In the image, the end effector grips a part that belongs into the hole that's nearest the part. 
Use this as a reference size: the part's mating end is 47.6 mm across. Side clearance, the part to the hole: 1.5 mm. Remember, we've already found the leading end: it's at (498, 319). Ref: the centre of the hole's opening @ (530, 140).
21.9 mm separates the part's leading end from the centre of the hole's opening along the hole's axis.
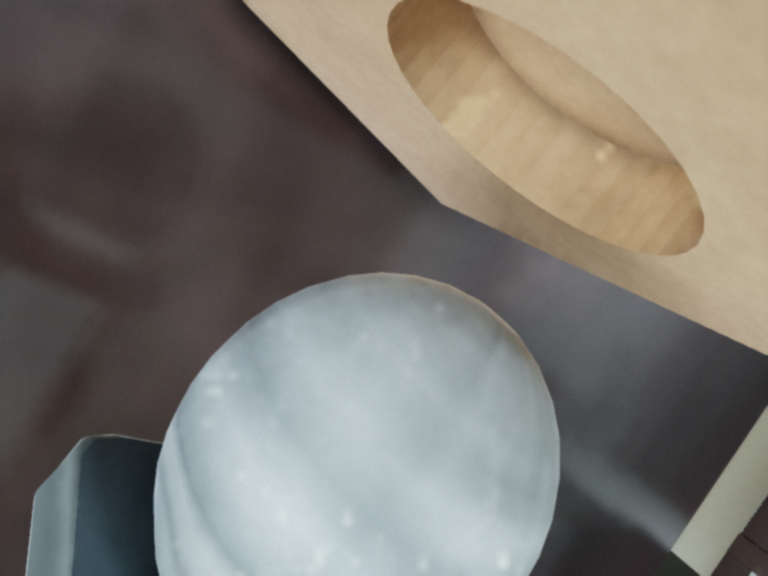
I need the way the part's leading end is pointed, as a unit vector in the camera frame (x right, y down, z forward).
[0.65, -0.74, -0.18]
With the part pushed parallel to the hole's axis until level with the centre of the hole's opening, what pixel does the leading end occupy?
(596, 196)
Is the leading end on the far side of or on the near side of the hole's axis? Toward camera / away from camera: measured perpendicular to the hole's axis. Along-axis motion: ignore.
Far side
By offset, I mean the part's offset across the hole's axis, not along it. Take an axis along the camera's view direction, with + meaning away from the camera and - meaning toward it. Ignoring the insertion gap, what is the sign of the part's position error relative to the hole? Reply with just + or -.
+
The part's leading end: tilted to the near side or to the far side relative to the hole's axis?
Near side
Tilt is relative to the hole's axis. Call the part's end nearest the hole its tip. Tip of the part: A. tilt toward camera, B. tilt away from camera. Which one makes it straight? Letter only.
B
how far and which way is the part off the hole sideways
11.9 mm right
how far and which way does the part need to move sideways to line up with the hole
11.9 mm left
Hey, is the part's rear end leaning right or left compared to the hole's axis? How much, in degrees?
4 deg left
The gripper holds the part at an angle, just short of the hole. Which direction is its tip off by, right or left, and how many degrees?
Right, 4 degrees
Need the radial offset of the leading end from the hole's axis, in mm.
12.1
